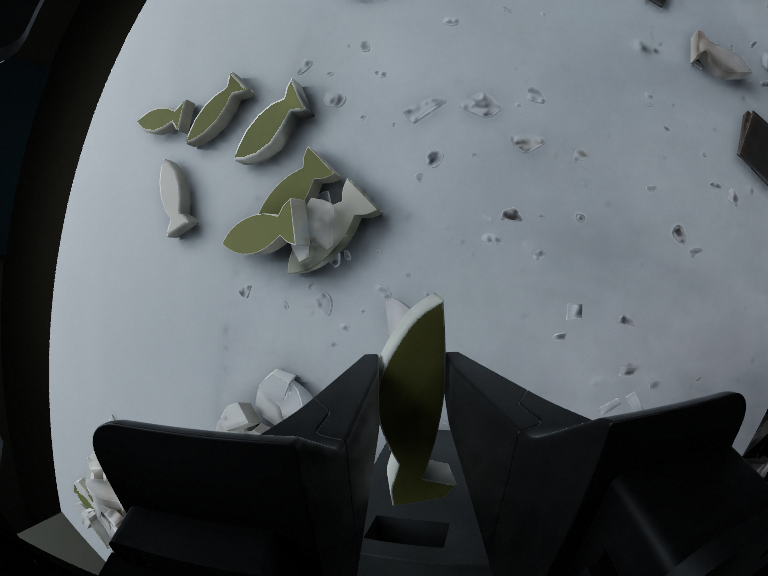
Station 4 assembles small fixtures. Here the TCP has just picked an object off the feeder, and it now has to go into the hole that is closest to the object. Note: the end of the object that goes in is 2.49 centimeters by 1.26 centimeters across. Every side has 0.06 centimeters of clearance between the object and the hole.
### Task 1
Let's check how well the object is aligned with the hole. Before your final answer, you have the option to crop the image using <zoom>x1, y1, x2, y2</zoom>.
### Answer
<zoom>140, 166, 550, 576</zoom>
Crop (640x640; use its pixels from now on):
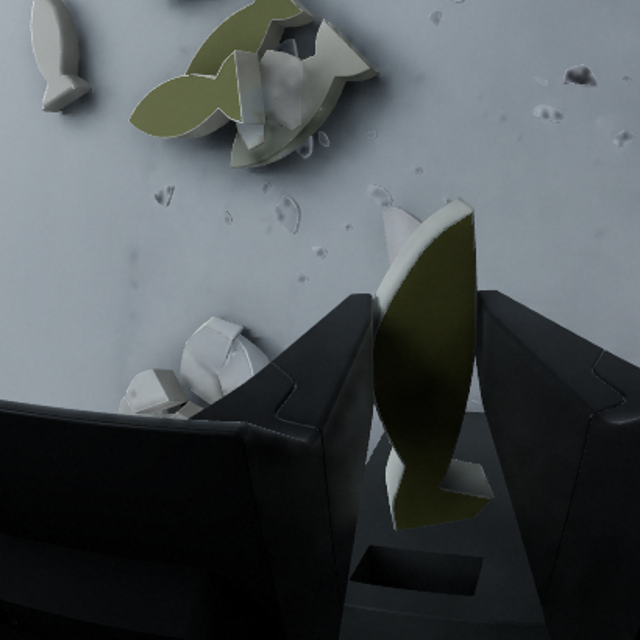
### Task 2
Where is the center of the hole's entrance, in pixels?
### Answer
(418, 570)
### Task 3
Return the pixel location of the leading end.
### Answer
(430, 509)
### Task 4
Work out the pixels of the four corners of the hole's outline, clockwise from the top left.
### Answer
(366, 544), (483, 556), (477, 596), (349, 581)
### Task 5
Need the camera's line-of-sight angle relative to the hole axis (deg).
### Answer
51 degrees
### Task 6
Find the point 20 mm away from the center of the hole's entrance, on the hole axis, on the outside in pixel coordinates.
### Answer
(421, 493)
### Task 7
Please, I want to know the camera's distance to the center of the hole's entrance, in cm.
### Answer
13.3 cm
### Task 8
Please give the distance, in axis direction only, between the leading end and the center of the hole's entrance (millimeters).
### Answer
14.1 mm
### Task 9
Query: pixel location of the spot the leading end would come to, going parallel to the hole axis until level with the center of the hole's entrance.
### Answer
(428, 562)
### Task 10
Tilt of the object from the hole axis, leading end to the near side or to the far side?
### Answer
Far side
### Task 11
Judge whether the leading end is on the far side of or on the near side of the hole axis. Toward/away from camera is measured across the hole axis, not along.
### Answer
Far side
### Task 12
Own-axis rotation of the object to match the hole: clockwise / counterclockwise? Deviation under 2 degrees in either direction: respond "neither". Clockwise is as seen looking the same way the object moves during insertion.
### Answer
Clockwise
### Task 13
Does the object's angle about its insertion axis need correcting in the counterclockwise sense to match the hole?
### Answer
No.
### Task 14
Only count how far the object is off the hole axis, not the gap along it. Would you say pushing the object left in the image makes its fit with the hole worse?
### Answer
No
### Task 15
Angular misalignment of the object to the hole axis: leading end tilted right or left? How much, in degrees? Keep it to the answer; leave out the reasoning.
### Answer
Right, 1 degree
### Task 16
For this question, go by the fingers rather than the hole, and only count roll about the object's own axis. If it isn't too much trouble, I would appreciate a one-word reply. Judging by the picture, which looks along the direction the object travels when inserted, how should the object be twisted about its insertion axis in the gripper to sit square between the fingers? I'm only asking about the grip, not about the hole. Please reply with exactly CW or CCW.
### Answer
CW
